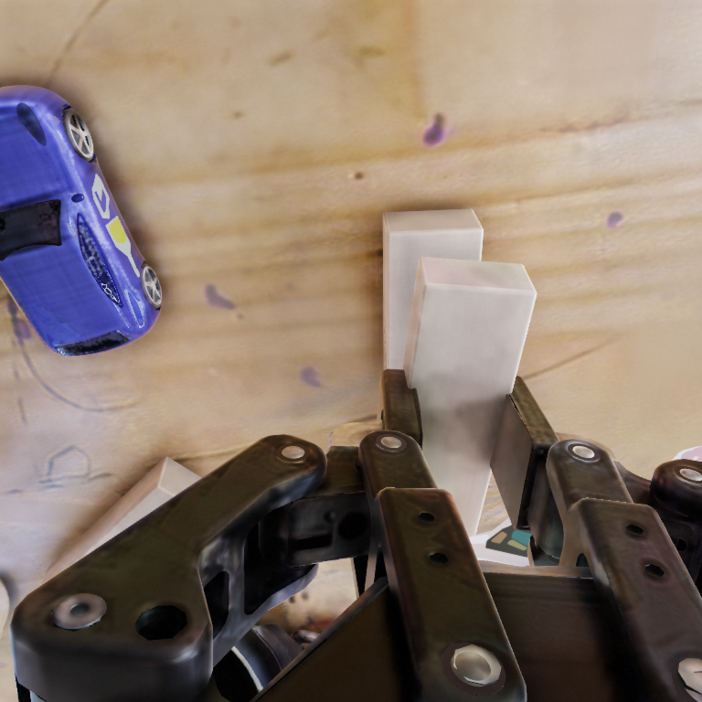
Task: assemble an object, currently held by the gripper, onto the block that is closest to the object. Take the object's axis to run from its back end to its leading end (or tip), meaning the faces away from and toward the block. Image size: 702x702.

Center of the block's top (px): (430, 355)
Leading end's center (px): (446, 390)
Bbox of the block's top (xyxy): [385, 228, 486, 458]
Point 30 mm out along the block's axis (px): (447, 423)
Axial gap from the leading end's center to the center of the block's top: 16.9 mm
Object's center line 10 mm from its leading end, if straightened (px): (452, 414)
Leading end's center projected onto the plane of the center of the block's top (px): (436, 355)

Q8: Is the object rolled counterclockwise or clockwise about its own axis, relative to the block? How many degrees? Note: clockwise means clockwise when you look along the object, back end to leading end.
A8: Clockwise, 6°

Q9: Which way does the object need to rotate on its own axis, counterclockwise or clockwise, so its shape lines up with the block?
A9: Counterclockwise

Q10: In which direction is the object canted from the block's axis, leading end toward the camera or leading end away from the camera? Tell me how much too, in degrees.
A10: Away, 1°

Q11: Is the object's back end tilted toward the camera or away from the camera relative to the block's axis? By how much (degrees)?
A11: Toward, 1°

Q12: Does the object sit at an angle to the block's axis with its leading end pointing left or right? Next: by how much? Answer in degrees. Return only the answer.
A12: Right, 3°

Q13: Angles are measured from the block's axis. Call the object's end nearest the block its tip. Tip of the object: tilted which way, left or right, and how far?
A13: 3° to the right
